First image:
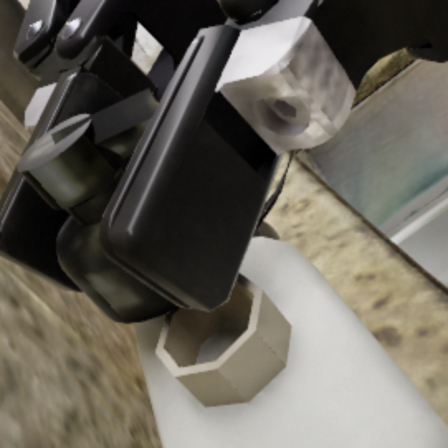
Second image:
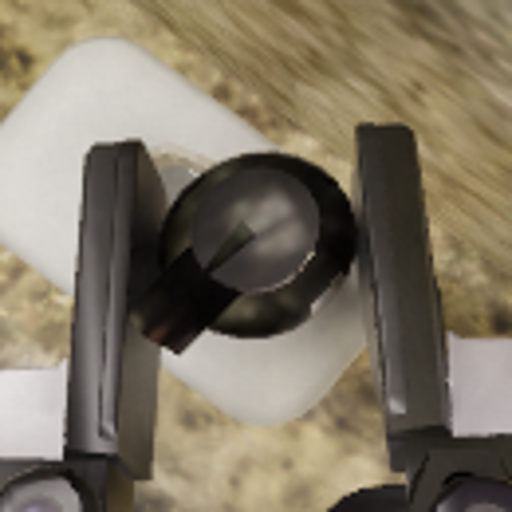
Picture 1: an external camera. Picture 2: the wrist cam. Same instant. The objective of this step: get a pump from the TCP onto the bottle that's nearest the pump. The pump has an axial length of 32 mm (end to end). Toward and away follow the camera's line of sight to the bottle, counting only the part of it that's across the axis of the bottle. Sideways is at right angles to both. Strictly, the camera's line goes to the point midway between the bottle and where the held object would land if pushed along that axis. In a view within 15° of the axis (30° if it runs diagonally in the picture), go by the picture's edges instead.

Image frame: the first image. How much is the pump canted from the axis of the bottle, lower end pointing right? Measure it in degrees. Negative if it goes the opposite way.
-1
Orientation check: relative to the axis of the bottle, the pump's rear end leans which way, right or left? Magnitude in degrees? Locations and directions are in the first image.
Right, 1°
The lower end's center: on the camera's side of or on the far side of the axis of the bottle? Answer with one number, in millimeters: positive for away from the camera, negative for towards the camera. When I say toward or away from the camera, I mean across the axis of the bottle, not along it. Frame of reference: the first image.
+14.7
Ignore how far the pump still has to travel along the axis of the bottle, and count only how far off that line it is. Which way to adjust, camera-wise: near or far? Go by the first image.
Near.
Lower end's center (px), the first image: (164, 272)
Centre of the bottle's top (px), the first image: (207, 321)
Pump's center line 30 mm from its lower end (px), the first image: (54, 143)
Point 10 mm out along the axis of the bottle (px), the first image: (171, 281)
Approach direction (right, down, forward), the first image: [0.57, 0.69, 0.44]
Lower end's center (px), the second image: (259, 253)
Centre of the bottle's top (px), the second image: (166, 210)
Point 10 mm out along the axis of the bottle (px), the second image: (158, 198)
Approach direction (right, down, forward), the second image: [0.02, 0.11, 0.99]
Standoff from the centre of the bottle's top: 3.0 mm
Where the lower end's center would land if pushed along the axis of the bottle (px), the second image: (259, 255)
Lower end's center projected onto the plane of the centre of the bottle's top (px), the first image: (173, 283)
